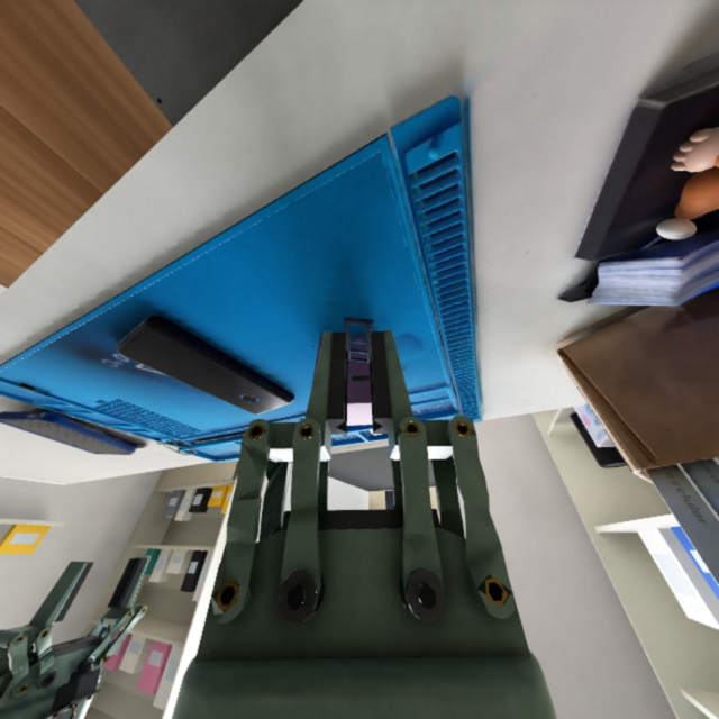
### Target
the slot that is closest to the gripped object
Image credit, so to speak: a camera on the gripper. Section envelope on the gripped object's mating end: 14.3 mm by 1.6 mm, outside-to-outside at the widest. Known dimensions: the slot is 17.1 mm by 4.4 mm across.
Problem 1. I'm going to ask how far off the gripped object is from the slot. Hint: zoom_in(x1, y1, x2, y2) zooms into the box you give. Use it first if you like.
zoom_in(320, 280, 440, 400)
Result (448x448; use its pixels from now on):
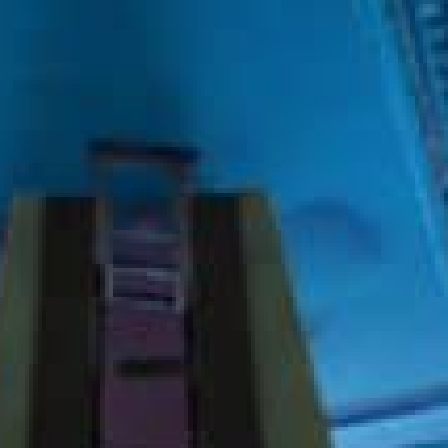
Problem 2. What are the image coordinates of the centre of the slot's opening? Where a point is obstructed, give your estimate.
(157, 366)
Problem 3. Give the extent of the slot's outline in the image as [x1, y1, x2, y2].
[115, 356, 199, 377]
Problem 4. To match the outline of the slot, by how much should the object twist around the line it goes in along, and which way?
Anticlockwise, 9°.
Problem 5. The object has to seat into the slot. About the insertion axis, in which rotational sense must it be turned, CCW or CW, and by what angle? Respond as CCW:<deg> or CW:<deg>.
CCW:9
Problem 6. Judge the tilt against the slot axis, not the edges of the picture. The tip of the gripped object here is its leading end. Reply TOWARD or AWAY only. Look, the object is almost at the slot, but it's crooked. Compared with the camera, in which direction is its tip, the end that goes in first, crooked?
AWAY
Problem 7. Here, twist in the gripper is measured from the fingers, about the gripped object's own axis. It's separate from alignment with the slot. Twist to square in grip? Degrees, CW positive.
-10°
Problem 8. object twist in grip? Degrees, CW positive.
+10°
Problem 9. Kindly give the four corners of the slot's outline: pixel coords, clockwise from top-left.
(116, 360), (198, 356), (199, 373), (115, 377)
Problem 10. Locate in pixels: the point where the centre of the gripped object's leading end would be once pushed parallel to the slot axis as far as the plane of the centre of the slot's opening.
(161, 395)
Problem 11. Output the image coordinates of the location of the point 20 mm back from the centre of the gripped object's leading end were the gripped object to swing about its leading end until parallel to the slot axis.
(133, 221)
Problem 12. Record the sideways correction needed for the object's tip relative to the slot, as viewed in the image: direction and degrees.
Right, 3°
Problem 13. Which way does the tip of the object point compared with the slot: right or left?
Left
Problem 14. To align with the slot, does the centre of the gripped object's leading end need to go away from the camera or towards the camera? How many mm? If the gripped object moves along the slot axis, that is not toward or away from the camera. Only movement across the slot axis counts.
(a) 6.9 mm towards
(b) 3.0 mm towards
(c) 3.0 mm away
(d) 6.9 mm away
d
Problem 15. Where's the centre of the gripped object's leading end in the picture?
(146, 301)
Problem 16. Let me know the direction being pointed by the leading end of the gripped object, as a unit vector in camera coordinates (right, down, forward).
[0.04, 0.56, 0.83]
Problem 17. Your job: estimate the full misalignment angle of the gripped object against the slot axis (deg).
5
